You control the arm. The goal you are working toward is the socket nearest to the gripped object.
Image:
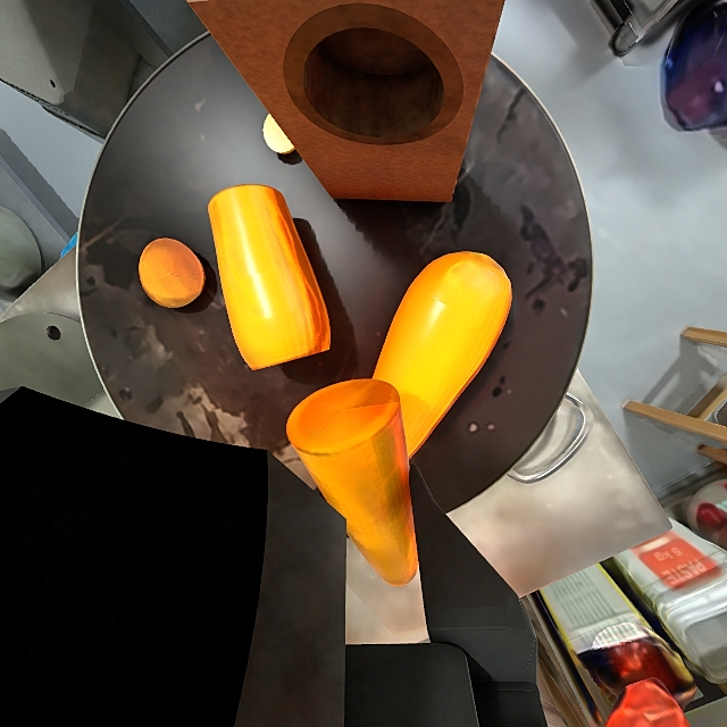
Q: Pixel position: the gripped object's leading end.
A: (342, 409)
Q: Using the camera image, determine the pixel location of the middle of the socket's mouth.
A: (373, 96)
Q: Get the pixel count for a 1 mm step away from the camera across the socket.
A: 2.2
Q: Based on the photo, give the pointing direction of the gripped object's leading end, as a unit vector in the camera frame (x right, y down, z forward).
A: [-0.25, -0.87, -0.44]
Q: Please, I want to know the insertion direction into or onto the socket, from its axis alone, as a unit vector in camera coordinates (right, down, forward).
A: [0.10, -0.98, -0.17]
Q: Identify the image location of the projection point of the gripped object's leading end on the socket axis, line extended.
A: (344, 408)
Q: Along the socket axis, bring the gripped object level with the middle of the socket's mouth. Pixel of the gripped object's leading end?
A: (371, 94)
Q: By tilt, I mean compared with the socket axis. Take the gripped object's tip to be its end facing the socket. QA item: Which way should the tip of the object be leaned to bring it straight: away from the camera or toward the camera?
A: The tip should be leaned 16° away from the camera.
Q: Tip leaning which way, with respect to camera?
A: Toward the camera.
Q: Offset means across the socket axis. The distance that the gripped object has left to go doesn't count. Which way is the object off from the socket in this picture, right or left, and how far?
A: Left, 1 mm
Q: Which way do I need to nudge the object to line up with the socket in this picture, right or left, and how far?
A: Right, 1 mm
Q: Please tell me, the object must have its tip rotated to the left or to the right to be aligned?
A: To the right.
